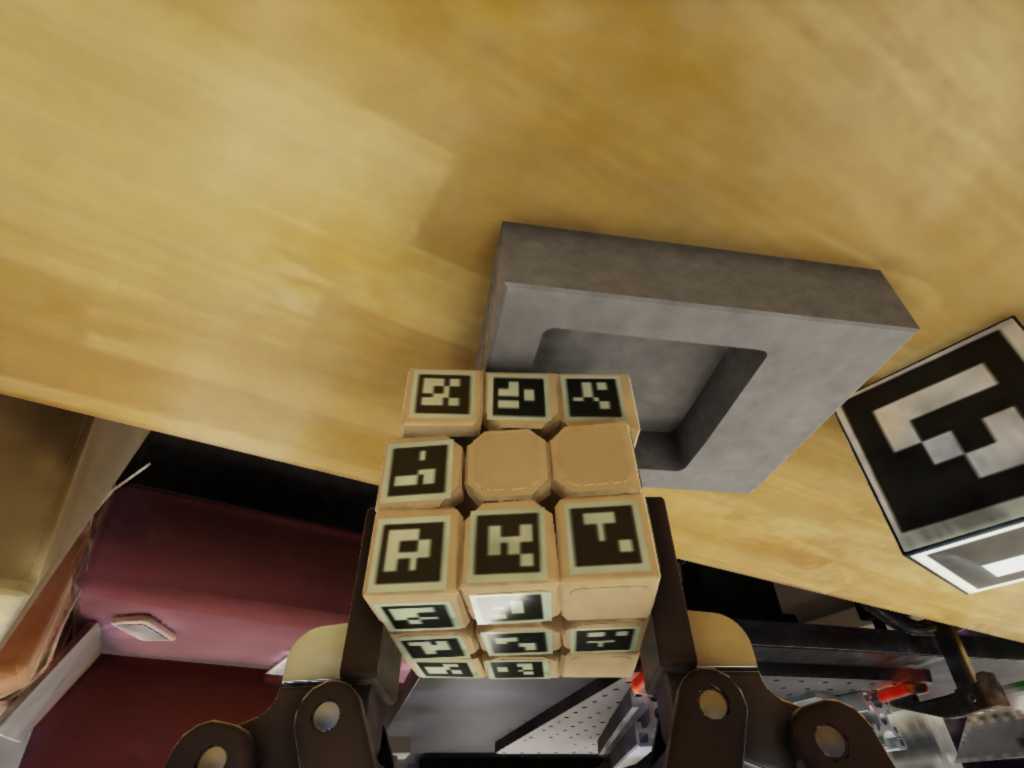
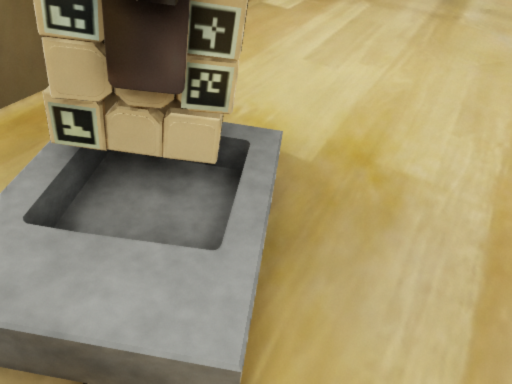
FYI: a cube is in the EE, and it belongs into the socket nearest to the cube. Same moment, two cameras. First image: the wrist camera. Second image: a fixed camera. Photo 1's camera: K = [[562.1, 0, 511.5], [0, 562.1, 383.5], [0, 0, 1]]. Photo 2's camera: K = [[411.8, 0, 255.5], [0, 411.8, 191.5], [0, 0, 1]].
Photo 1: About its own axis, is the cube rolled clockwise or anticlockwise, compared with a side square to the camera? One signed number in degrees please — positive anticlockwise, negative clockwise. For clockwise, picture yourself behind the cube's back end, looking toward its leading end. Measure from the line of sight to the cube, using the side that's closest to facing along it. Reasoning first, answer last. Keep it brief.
Across its leading end, its midline runs from (416, 435) to (615, 439)
Square to the camera, that would run from (417, 439) to (616, 434)
So it's rolled about 5° clockwise
Final answer: -5
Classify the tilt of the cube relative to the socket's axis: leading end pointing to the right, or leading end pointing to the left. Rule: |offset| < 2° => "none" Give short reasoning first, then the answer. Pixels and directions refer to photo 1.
Leading end at (516, 437)
50 mm back along its center line: (522, 613)
If it were straight, that would be at (524, 618)
The difference has a component of 0.5 px to the left
At about 4.37 px/mm, that's 0.5 / 4.37 = 0.1 mm
Its back end leans asin(0.1 / 50) = 0° that way
Final answer: none
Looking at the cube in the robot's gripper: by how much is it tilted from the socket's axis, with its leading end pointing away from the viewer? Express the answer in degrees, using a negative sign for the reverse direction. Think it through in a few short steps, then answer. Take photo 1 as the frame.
Leading end at (516, 437)
50 mm back along its center line: (522, 613)
If it were straight, that would be at (524, 618)
The difference has a component of 5.3 px toward the viewer
At about 1.45 px/mm, that's 5.3 / 1.45 = 3.7 mm
Its back end leans asin(3.7 / 50) = 4° that way, so its leading end points away from the viewer
Final answer: +4
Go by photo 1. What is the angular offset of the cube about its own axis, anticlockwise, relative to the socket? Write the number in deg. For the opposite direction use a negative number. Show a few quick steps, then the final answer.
Across its leading end, its midline runs from (416, 435) to (615, 439)
Matched to the socket, that would run from (416, 427) to (612, 445)
So it's rolled about 7° anticlockwise
Final answer: +7
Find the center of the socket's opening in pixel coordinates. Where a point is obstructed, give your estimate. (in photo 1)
(625, 411)
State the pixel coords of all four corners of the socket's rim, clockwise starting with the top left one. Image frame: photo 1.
(543, 327), (777, 351), (682, 471), (503, 459)
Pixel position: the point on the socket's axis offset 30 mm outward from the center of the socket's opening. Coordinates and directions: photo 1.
(643, 507)
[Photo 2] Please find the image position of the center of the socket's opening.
(152, 175)
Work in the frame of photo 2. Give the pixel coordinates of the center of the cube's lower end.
(151, 115)
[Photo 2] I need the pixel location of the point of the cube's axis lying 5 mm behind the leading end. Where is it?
(151, 104)
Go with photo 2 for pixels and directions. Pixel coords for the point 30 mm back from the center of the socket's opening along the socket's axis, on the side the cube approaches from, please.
(144, 97)
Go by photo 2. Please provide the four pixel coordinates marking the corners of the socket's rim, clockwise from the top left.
(104, 117), (251, 140), (219, 256), (18, 222)
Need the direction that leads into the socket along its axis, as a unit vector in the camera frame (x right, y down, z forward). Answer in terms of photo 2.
[-0.09, 0.75, 0.65]
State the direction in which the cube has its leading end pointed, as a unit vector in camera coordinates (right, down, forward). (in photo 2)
[-0.16, 0.75, 0.64]
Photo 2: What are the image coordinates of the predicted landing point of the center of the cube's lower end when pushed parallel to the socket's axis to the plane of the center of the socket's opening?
(152, 125)
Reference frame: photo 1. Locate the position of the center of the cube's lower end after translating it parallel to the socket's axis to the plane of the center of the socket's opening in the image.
(516, 423)
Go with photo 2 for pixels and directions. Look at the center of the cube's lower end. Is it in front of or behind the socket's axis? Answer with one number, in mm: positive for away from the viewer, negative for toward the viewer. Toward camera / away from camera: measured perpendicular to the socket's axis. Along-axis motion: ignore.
+31.4
